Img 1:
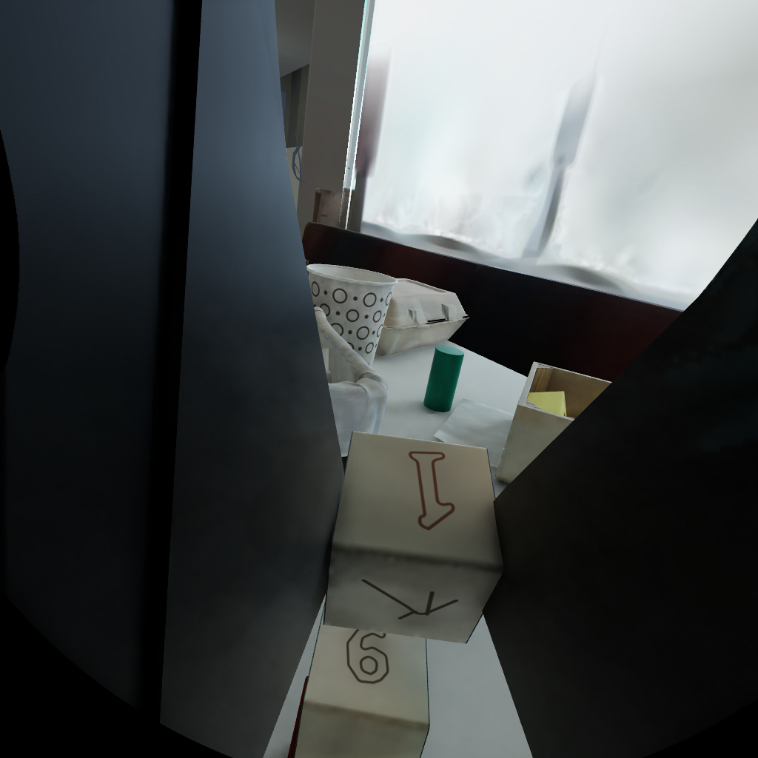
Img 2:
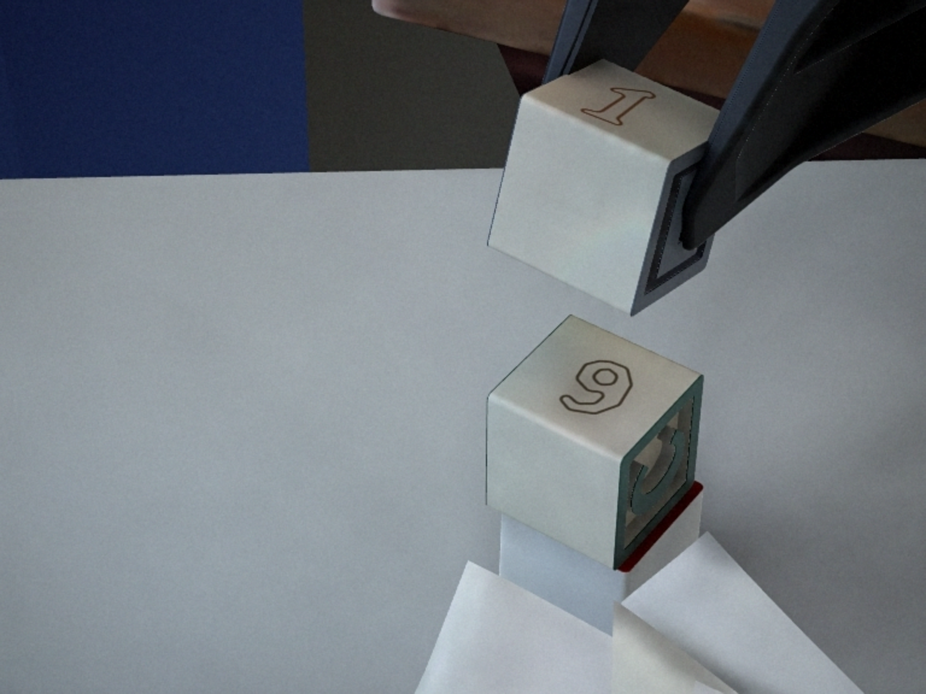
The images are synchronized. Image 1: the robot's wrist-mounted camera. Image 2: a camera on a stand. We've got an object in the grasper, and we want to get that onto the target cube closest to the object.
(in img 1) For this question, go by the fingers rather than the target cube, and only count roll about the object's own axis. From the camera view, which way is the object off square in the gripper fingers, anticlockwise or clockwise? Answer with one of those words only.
anticlockwise
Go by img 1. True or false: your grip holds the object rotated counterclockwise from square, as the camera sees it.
True
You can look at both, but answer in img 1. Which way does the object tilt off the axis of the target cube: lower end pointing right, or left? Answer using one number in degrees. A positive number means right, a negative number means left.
1
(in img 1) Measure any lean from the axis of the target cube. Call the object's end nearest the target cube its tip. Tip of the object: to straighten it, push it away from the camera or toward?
Toward
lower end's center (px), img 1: (397, 570)
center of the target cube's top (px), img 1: (371, 655)
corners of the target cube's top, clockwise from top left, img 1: (324, 599), (426, 617), (430, 728), (300, 704)
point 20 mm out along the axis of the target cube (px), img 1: (383, 599)
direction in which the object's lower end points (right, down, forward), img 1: [-0.09, 0.80, 0.60]
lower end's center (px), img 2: (597, 258)
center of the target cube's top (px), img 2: (596, 383)
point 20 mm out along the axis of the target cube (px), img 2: (601, 303)
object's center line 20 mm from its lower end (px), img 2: (623, 161)
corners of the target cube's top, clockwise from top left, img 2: (485, 394), (571, 311), (706, 372), (622, 461)
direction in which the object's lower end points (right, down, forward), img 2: [-0.21, 0.85, 0.48]
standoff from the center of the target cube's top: 29.9 mm
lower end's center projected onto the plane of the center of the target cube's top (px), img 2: (589, 379)
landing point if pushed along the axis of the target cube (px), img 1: (377, 657)
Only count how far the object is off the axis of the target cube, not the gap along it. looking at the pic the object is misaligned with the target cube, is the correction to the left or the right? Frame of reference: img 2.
to the right
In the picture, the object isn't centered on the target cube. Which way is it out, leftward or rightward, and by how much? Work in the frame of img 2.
Leftward, 1.3 mm
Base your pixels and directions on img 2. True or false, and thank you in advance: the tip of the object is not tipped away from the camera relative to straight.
True
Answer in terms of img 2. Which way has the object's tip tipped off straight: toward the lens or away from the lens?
Toward the lens, by 13°.
